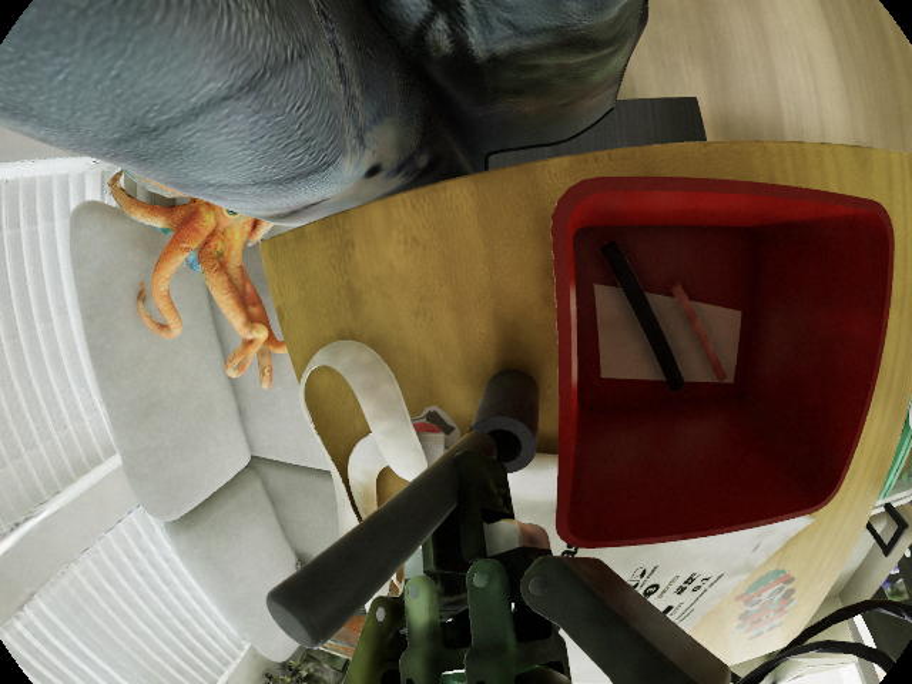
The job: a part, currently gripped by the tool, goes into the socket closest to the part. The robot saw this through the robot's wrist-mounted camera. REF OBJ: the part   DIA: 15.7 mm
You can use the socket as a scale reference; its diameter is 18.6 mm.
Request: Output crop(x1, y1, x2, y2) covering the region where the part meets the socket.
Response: crop(390, 380, 630, 620)
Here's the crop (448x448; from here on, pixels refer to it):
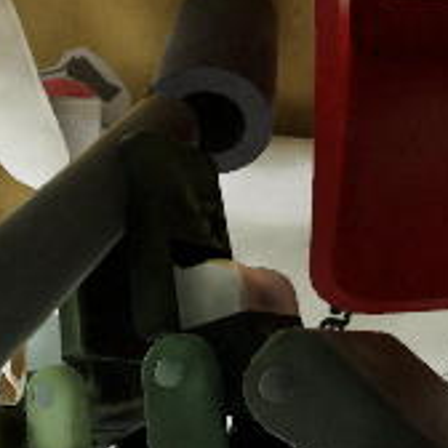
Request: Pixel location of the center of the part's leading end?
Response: [168, 124]
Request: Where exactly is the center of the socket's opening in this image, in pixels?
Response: [207, 123]
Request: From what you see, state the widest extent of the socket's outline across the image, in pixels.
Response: 77 px
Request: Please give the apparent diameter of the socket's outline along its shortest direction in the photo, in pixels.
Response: 63 px
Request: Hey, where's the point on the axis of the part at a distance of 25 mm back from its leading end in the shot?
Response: [120, 173]
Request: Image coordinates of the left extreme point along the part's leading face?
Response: [136, 112]
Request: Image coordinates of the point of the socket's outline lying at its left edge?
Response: [169, 114]
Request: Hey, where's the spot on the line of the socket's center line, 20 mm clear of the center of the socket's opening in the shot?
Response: [196, 173]
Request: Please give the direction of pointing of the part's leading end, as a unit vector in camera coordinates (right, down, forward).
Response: [0.42, -0.13, 0.90]
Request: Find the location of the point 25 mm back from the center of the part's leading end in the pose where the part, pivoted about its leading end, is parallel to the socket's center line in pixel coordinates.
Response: [146, 195]
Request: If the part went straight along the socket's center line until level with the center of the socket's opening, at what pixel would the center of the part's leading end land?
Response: [178, 90]
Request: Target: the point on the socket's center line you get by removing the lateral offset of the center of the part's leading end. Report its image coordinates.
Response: [199, 159]
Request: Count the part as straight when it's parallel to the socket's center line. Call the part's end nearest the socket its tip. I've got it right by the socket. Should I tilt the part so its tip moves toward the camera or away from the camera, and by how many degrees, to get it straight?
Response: Tip toward the camera, 7°
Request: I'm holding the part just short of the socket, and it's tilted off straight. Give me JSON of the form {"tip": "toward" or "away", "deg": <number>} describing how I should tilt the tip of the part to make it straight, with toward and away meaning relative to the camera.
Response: {"tip": "toward", "deg": 7}
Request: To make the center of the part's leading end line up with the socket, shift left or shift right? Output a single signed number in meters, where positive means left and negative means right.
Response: -0.0087
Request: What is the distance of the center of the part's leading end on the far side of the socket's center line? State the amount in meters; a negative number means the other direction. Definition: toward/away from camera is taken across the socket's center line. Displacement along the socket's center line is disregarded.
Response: -0.0075
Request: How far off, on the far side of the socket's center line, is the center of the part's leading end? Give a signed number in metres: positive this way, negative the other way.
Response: -0.0075
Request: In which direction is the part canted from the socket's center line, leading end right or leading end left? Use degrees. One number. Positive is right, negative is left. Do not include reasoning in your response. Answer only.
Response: 13
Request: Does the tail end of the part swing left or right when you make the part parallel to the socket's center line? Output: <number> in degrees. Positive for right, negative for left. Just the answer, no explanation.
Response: 13
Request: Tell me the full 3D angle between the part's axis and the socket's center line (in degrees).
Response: 15°
